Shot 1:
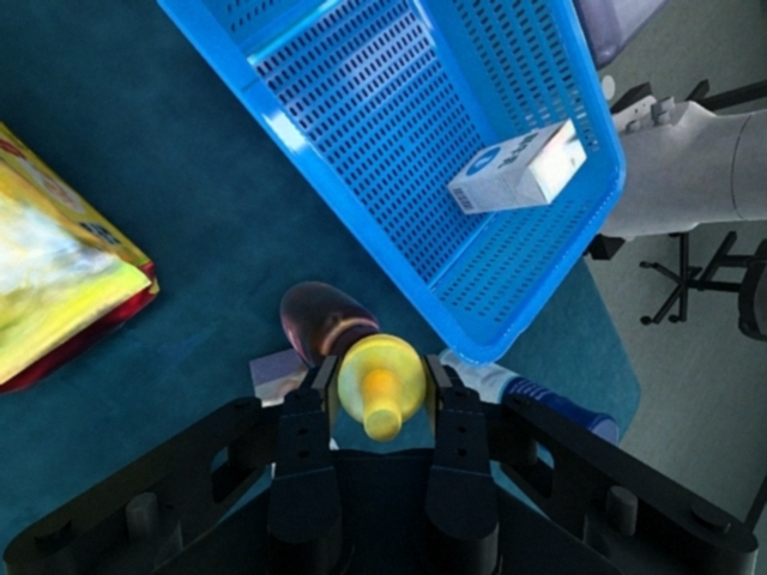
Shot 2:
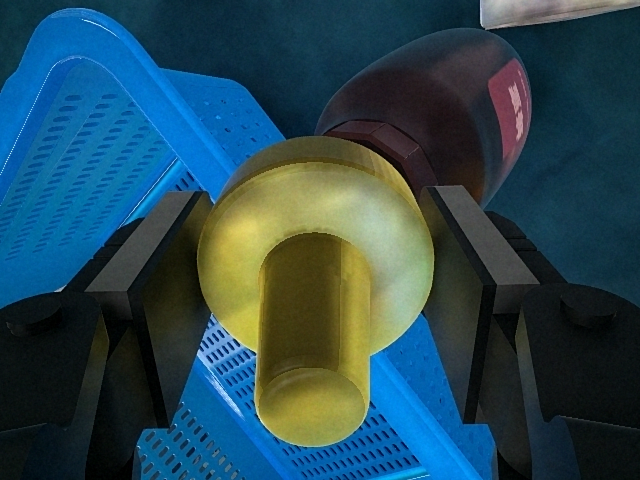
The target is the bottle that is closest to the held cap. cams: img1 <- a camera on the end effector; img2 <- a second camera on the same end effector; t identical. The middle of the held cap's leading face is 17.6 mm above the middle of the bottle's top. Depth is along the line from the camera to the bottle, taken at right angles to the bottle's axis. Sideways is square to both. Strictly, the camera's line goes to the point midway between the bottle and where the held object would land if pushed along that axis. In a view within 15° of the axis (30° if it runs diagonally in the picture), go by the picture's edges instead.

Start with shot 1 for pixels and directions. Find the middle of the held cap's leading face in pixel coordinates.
(381, 373)

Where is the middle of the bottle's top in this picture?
(368, 361)

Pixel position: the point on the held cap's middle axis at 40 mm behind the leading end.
(382, 418)

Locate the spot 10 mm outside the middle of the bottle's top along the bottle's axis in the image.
(375, 367)

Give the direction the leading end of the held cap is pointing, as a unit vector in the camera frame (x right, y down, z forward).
[-0.01, -0.14, 0.99]

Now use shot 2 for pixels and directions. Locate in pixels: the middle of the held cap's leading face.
(316, 237)

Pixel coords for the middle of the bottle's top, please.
(350, 206)

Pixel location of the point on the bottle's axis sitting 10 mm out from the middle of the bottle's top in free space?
(331, 223)

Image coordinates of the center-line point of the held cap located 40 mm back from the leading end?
(312, 381)

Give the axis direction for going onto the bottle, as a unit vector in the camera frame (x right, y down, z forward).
[0.44, -0.40, 0.80]

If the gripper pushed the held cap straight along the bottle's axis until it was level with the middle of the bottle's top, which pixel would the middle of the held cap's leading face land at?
(351, 206)

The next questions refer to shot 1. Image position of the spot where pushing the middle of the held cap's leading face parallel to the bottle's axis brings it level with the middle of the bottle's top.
(367, 361)

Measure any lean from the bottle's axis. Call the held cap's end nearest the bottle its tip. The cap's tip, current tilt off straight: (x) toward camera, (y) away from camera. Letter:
y

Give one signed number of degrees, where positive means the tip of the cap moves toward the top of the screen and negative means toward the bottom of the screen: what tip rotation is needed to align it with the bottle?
-18

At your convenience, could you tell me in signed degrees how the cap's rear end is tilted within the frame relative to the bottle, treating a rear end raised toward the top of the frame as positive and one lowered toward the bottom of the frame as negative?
-18°

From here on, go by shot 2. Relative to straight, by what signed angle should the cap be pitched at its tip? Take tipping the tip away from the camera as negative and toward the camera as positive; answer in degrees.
+18°

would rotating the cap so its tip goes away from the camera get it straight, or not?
no
